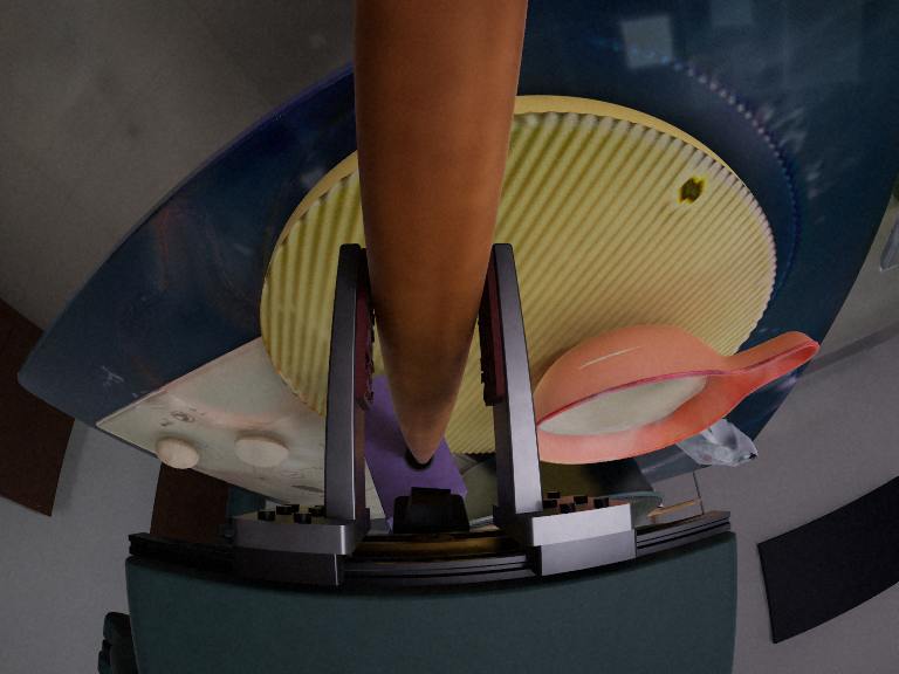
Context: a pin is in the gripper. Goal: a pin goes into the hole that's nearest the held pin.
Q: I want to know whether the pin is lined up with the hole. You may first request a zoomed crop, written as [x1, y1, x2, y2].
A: [360, 400, 480, 520]
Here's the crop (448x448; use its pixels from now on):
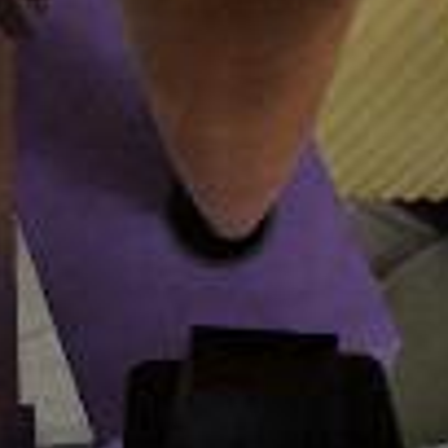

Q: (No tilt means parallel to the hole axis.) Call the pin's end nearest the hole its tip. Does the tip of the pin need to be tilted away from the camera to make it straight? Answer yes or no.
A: no

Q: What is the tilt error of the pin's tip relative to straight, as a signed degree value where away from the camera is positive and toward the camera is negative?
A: +4°

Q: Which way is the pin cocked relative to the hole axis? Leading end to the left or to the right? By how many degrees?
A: 0°

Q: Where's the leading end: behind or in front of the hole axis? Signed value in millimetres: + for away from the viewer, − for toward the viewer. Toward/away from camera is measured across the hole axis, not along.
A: -1.0

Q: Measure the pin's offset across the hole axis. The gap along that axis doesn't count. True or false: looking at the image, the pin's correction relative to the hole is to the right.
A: False
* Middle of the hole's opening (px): [219, 214]
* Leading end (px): [232, 218]
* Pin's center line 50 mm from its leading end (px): [234, 134]
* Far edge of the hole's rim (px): [218, 169]
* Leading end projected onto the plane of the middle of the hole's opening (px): [232, 219]
